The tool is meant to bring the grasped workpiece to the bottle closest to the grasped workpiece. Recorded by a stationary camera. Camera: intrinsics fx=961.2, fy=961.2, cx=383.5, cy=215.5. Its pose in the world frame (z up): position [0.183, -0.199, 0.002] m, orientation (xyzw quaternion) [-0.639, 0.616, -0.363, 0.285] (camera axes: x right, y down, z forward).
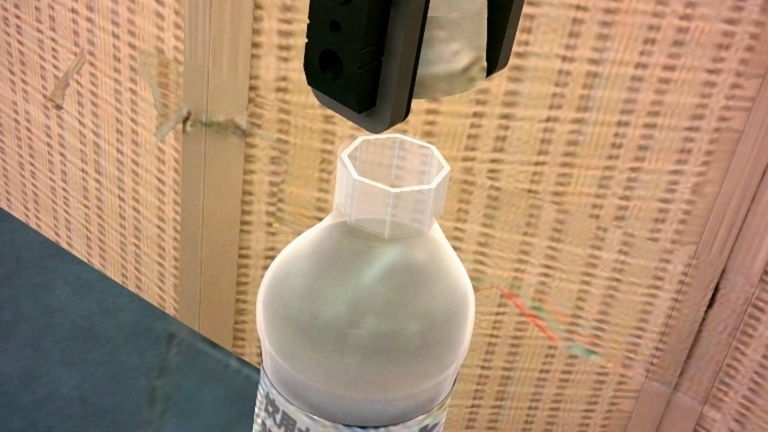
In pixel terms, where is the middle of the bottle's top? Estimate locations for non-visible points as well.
(395, 161)
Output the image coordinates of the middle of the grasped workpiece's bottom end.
(414, 71)
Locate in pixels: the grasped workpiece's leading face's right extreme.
(486, 73)
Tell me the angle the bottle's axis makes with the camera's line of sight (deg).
58°
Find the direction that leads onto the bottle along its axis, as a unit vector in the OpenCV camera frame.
[-0.11, 0.81, 0.57]
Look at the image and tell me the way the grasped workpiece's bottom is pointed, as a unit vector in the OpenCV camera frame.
[0.00, 0.87, 0.49]
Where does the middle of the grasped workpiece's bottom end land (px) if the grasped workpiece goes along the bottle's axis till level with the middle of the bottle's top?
(400, 166)
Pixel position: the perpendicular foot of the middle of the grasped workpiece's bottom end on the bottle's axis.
(409, 66)
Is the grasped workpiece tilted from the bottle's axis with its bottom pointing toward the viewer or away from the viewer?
toward
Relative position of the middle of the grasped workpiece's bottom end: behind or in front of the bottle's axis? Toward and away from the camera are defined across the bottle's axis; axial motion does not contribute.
in front
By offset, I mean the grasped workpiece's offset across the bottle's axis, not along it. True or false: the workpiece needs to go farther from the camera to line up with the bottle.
True
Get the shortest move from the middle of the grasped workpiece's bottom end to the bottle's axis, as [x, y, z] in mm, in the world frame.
[2.1, 1.0, 0.0]
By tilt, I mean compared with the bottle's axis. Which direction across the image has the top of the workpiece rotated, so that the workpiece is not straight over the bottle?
Left
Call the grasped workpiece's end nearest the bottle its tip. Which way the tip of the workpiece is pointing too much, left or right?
It points too much to the right.
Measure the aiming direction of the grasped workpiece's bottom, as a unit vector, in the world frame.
[-0.10, -0.11, -0.99]
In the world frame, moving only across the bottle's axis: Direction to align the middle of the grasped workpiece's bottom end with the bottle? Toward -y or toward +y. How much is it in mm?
+y, 1.0 mm
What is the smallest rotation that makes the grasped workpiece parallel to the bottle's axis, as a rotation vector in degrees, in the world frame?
[7, -6, 0]
